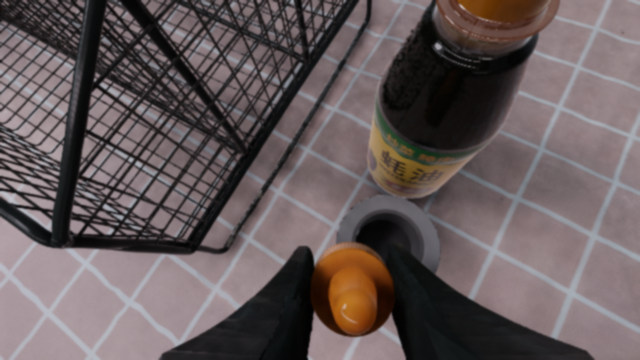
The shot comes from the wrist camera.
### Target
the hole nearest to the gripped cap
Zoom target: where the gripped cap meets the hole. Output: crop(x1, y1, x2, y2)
crop(220, 90, 490, 360)
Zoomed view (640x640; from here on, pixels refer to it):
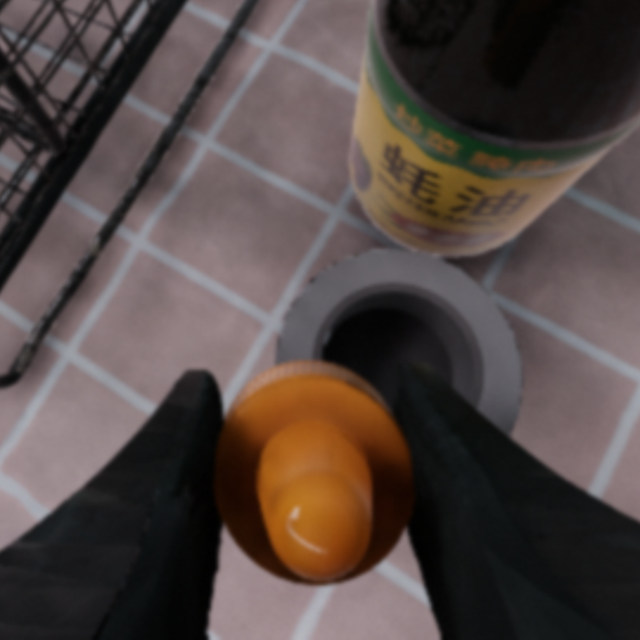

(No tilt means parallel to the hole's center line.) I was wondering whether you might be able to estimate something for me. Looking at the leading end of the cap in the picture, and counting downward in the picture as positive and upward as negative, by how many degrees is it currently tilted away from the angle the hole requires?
-8°

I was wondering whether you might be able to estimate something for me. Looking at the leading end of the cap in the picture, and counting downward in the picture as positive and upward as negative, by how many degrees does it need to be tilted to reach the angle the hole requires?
+8°

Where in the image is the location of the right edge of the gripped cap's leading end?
[401, 452]

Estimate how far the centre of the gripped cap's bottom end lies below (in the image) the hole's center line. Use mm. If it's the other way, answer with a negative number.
16.5

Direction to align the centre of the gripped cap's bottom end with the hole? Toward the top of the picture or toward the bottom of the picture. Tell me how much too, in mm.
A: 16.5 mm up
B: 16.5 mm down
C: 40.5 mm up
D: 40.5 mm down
A

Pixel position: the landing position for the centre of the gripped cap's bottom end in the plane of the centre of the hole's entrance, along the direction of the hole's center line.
[309, 446]

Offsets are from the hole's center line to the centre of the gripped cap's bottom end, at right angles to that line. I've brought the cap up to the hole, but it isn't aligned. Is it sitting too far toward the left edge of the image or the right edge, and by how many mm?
The left edge, 19.2 mm

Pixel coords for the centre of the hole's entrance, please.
[396, 365]

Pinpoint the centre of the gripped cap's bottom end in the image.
[309, 452]

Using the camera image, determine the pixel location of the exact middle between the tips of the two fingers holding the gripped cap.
[307, 411]

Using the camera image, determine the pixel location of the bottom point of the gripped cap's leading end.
[312, 549]

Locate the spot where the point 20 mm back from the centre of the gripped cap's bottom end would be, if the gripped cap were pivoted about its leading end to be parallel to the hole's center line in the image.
[309, 459]

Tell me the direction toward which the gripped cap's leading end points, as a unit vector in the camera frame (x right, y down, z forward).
[0.09, 0.15, 0.98]

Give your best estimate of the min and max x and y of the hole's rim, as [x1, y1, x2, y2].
[321, 291, 474, 445]

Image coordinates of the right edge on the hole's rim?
[474, 365]

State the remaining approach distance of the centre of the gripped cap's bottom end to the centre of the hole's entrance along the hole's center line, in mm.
Hard to tell from nearly end-on: about 15 to 31 mm. A look from the side would help.

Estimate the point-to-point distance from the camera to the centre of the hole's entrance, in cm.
15.2 cm

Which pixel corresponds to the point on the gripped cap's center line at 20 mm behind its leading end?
[312, 480]
